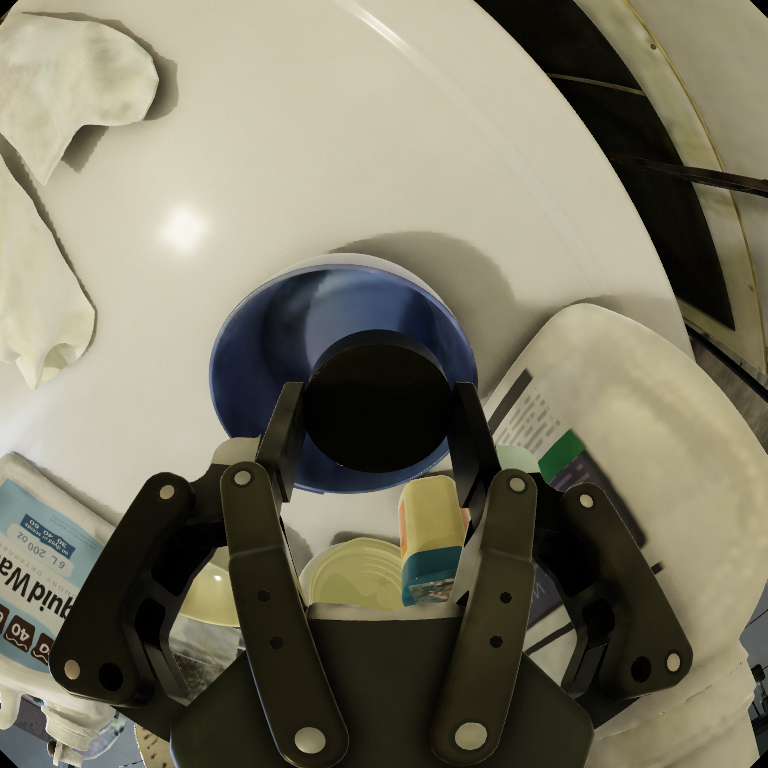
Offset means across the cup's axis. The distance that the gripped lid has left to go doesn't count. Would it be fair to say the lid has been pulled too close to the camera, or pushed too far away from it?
pulled
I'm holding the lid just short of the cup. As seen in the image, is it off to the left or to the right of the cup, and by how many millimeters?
To the right, 13.5 mm
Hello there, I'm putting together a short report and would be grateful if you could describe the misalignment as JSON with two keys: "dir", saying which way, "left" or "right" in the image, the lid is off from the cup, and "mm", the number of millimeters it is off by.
{"dir": "right", "mm": 13.5}
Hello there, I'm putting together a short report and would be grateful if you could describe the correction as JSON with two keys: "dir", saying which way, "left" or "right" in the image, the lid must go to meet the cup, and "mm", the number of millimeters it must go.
{"dir": "left", "mm": 13.5}
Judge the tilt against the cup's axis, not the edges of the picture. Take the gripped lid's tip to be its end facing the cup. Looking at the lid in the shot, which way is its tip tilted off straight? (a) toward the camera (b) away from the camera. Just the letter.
b
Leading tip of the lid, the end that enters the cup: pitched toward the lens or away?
Away
